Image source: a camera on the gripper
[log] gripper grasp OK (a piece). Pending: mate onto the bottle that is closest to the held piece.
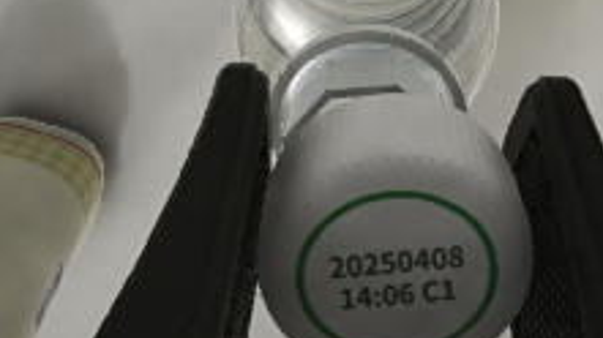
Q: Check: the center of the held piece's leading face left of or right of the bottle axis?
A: right

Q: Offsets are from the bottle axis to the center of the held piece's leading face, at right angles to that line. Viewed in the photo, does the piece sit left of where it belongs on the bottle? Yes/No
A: No

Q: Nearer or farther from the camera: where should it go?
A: farther

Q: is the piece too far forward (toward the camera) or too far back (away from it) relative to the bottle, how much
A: too far forward, 2 mm
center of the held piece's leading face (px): (390, 203)
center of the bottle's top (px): (368, 165)
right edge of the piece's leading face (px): (514, 196)
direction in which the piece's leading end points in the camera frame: [-0.05, -0.35, 0.93]
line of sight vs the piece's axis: 34°
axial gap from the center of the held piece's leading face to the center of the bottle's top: 1.3 cm
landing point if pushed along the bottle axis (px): (387, 150)
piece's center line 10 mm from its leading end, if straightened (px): (394, 252)
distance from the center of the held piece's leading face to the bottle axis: 0.4 cm
